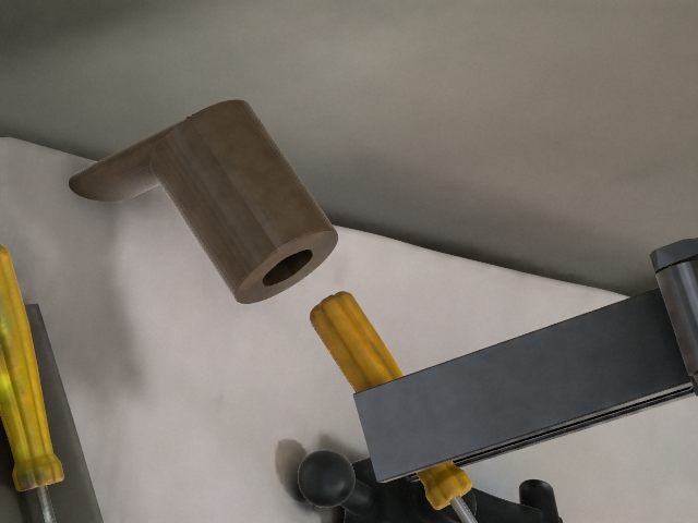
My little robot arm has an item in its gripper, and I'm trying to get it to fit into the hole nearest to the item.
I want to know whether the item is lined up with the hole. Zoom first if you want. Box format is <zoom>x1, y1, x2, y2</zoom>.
<zoom>190, 180, 410, 400</zoom>
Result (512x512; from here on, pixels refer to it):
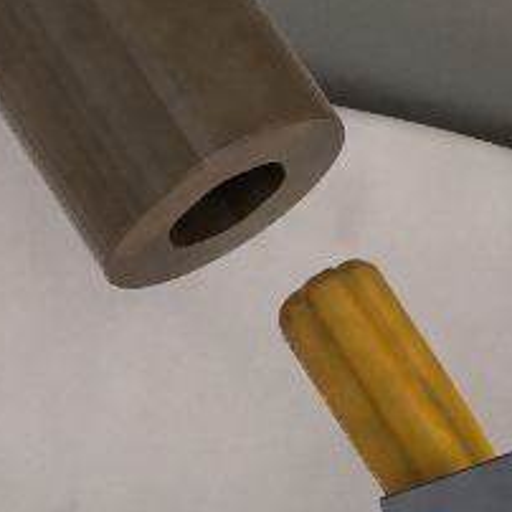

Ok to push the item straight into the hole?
Not yet. Move the item 3.4 mm left and 1.0 mm away from the camera. Then push it straight in.
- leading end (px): (318, 284)
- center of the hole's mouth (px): (227, 205)
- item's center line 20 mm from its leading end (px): (417, 437)
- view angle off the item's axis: 73.7 degrees
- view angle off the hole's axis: 72.2 degrees
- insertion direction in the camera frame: [-0.54, -0.79, 0.29]
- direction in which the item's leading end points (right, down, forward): [-0.53, -0.80, 0.29]
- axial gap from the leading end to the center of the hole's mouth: 13.4 mm
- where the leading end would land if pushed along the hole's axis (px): (251, 185)
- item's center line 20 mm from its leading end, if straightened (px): (420, 436)
